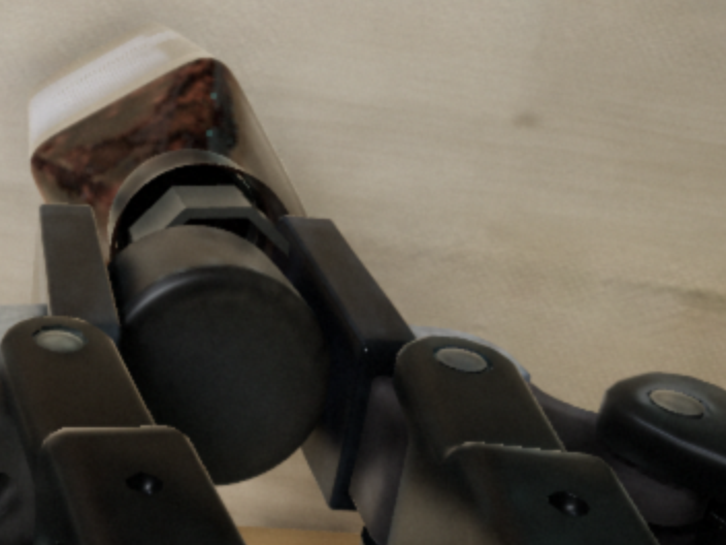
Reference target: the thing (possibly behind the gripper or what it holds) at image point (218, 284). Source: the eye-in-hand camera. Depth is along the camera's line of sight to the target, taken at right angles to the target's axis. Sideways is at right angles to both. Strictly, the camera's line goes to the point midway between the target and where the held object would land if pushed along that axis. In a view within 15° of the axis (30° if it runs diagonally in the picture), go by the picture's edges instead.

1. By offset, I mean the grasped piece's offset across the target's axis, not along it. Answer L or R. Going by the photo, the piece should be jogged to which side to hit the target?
R
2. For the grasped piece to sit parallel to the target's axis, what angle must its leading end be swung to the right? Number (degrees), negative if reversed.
+1.0
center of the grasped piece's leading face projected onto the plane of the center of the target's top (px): (184, 316)
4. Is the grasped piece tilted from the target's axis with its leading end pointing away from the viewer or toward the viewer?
toward
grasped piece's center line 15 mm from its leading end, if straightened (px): (204, 363)
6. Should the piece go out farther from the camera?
No
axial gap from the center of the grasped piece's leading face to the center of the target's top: 3 mm
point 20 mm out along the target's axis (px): (246, 332)
